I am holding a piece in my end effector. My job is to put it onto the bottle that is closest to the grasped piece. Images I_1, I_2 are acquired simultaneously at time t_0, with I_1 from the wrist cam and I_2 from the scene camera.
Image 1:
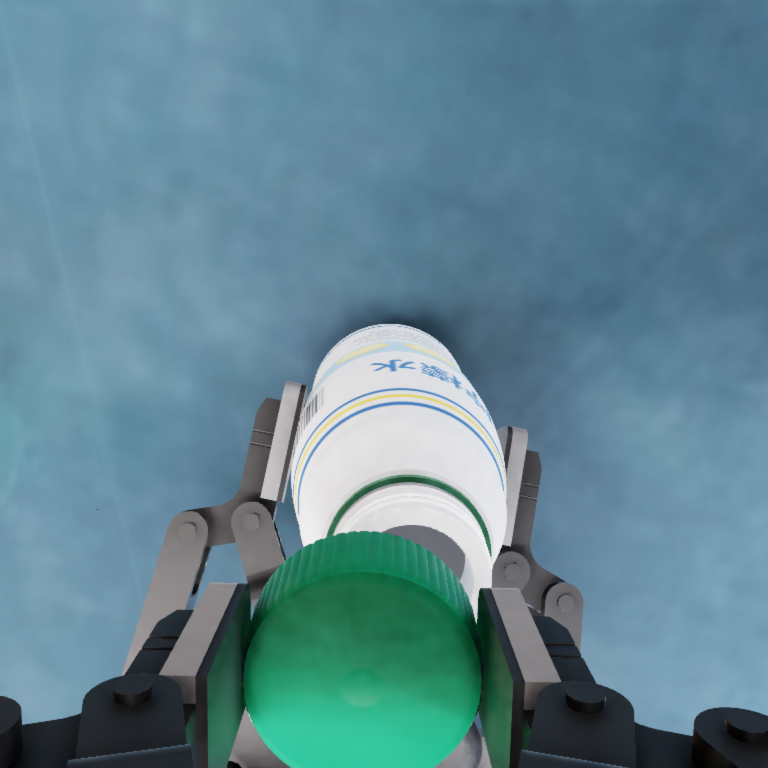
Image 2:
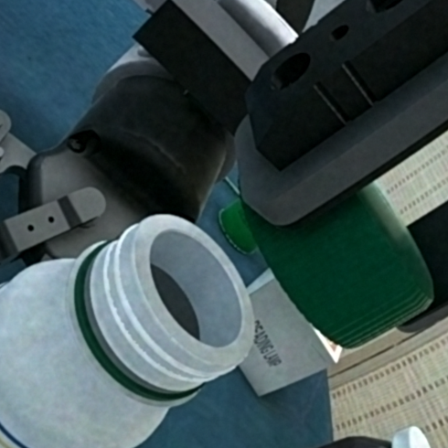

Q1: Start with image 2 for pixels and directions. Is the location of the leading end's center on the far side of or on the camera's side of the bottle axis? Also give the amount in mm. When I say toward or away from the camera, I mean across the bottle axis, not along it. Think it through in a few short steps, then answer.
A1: Image 2: leading end at (307, 251), bottle at (200, 285)
Image 1: leading end at (363, 636), bottle at (411, 584)
Let g be the gap along the axis, d the offset away from image 2's camera, and s the offset downward in image 2
s ≈ 5.5 mm
In image 2 it looks 20.8 mm out along the axis: 0.84 g + 0.54 d - 0.02 s = 20.8
In image 1 it looks -9.9 mm across the axis (right is positive): -0.81 d - 0.58 s = -9.9
Solving: g = 19.6 mm, d = 8.3 mm
So: far side, 8.3 mm

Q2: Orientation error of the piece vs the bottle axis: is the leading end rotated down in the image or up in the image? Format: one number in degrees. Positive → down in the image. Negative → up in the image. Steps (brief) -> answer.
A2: Leading end at (307, 251)
10 mm back along its center line: (350, 223)
If it were straight, that would be at (350, 223)
The difference has a component of 0.3 px down in the image
At about 5.3 px/mm, that's 0.3 / 5.3 = 0.1 mm
Its tail end leans asin(0.1 / 10) = 1° that way, so its leading end points up in the image
So: -1

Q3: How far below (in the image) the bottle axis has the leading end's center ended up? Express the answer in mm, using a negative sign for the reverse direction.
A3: 5.5
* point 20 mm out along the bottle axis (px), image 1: (416, 629)
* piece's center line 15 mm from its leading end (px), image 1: (362, 678)
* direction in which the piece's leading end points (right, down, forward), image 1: [-0.01, -0.19, 0.98]
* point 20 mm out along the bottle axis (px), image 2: (282, 232)
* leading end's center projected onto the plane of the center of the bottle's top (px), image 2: (232, 297)
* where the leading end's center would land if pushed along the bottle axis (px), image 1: (364, 590)
